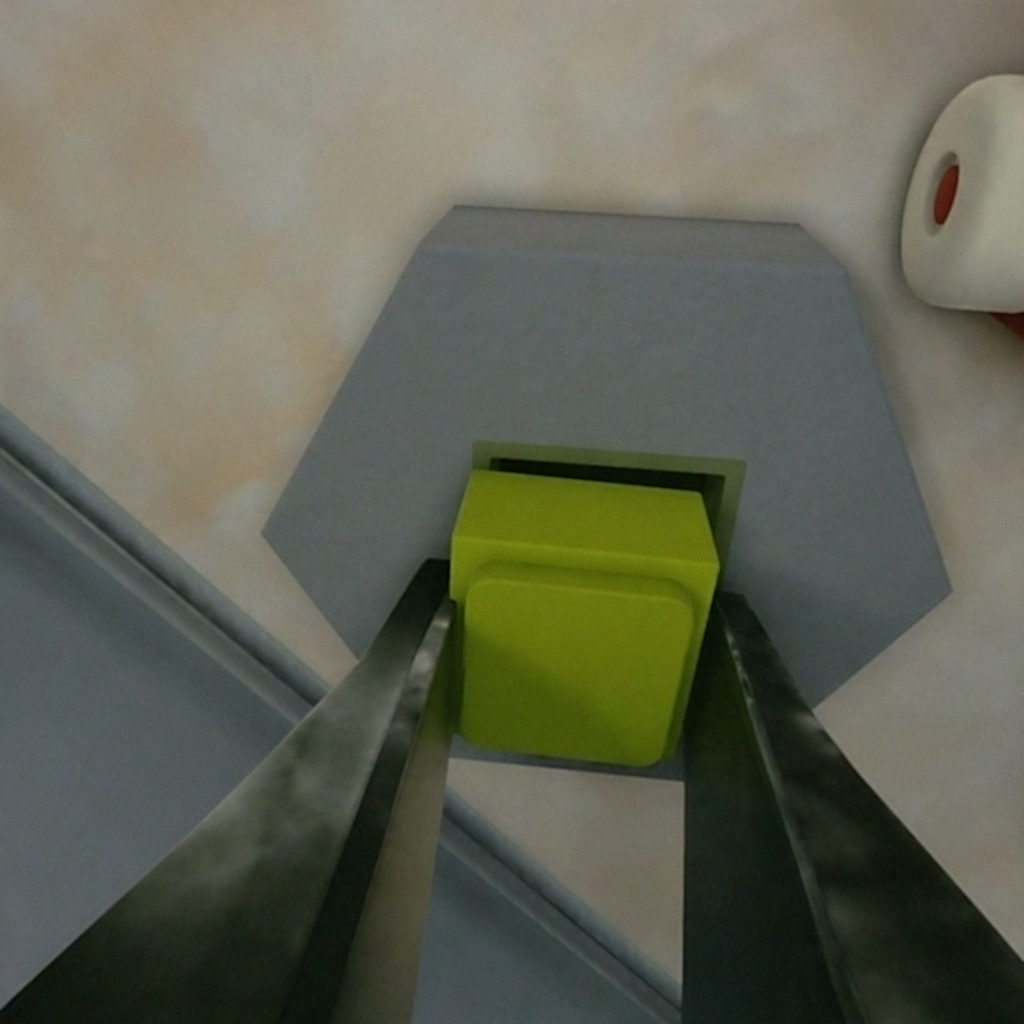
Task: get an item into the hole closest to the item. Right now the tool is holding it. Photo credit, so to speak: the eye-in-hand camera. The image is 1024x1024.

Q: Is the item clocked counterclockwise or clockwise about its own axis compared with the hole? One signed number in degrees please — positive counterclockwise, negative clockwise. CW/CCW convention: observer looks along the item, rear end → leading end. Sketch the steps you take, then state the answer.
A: Across its leading end, its midline runs from (467, 563) to (681, 587)
Matched to the hole, that would run from (467, 566) to (682, 584)
So it's rolled about 2° clockwise
So: -2
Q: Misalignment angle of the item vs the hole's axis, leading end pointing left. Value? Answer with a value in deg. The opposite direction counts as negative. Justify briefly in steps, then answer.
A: Leading end at (574, 575)
20 mm back along its center line: (570, 661)
If it were straight, that would be at (568, 665)
The difference has a component of 2.2 px right
At about 7.94 px/mm, that's 2.2 / 7.94 = 0.3 mm
Its rear end leans asin(0.3 / 20) = 1° that way, so its leading end points left
So: 1
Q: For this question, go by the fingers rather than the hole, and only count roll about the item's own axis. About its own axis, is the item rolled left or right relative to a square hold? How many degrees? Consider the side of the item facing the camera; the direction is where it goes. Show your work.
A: Across its leading end, its midline runs from (467, 563) to (681, 587)
Square in the fingers, that would run from (467, 565) to (682, 585)
So it's rolled about 1° right
So: 1° right
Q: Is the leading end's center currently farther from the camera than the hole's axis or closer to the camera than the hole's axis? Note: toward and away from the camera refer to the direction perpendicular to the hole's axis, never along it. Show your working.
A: Leading end at (574, 575), hole at (596, 563)
Gap along the axis ≈ 1.0 mm
Pushed straight in, it lands at (574, 571)
Its miss has a component of 8.8 px farther from the camera
Scale that way ≈ 5.6 px/mm
Offset = 8.8 / 5.6 = 1.6 mm
So: Farther
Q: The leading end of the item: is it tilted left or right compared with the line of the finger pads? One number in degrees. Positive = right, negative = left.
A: 1
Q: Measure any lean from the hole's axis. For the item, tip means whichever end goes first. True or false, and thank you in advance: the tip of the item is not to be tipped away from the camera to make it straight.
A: True
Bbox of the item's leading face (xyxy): [463, 467, 701, 671]
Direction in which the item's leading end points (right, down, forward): [0.09, -0.47, 0.88]
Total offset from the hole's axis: 3.6 mm
